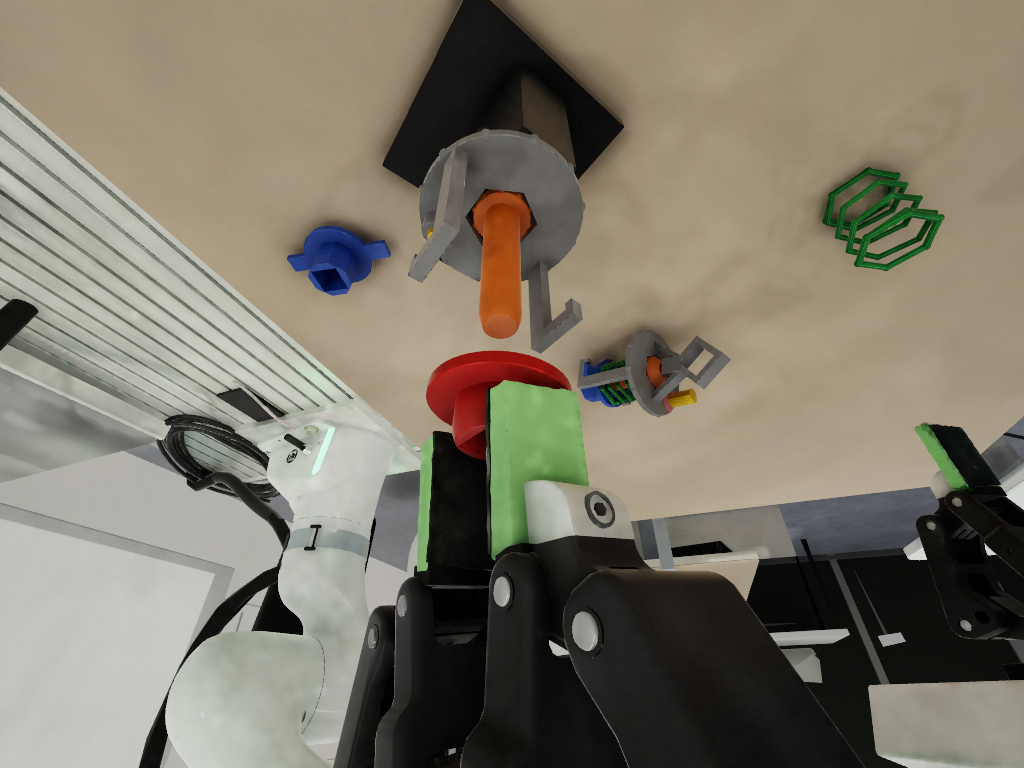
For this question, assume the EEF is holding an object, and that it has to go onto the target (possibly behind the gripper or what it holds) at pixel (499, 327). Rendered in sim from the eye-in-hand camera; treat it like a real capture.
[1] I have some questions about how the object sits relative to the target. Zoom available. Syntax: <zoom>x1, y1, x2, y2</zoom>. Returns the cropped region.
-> <zoom>390, 260, 600, 470</zoom>
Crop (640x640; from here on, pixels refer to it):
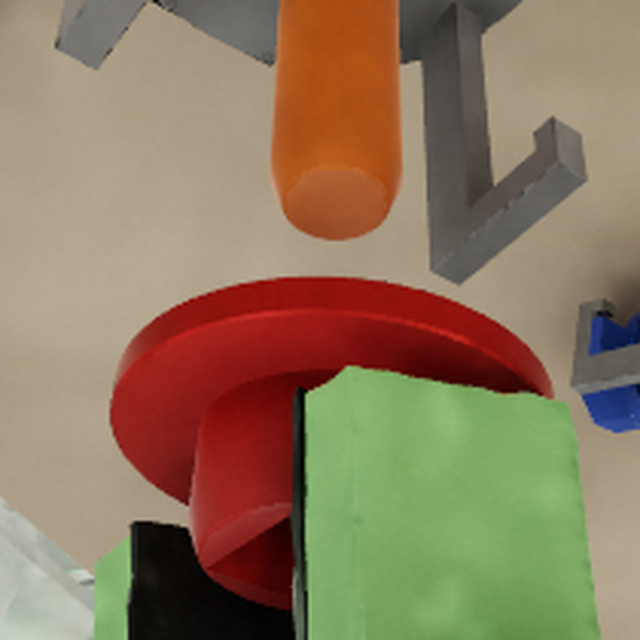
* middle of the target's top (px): (335, 205)
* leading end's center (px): (335, 406)
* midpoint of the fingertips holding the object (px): (315, 471)
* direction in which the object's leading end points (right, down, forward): [0.04, -0.83, 0.55]
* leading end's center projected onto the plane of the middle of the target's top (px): (338, 206)
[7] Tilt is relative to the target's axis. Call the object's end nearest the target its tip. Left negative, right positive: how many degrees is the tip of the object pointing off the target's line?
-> 2°
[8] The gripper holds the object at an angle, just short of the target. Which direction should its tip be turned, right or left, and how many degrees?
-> Left, 2 degrees
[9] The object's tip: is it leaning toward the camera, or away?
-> toward
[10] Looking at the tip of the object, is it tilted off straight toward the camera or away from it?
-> Toward
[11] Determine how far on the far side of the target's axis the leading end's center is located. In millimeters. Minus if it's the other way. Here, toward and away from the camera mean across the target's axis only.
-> 0.2
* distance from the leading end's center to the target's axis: 0.4 mm
